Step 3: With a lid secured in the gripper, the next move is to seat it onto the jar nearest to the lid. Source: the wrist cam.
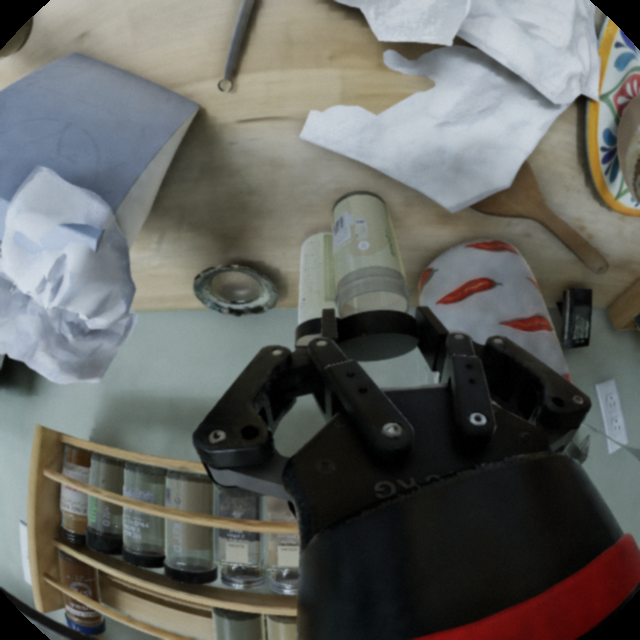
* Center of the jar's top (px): (374, 311)
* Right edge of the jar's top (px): (411, 306)
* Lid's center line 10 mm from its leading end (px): (375, 344)
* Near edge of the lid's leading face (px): (371, 310)
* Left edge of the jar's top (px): (338, 315)
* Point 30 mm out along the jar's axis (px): (379, 354)
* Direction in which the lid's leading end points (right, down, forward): [-0.03, -0.91, 0.42]
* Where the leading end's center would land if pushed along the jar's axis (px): (371, 308)
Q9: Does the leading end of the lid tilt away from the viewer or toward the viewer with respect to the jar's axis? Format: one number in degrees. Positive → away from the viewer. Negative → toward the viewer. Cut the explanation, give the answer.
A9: -5
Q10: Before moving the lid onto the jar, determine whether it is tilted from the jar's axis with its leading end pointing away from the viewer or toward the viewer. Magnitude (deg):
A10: Toward, 5 degrees
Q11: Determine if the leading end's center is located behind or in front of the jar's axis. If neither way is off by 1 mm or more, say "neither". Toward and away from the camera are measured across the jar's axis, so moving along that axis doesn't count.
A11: In front
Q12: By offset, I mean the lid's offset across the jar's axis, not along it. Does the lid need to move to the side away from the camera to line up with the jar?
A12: Yes
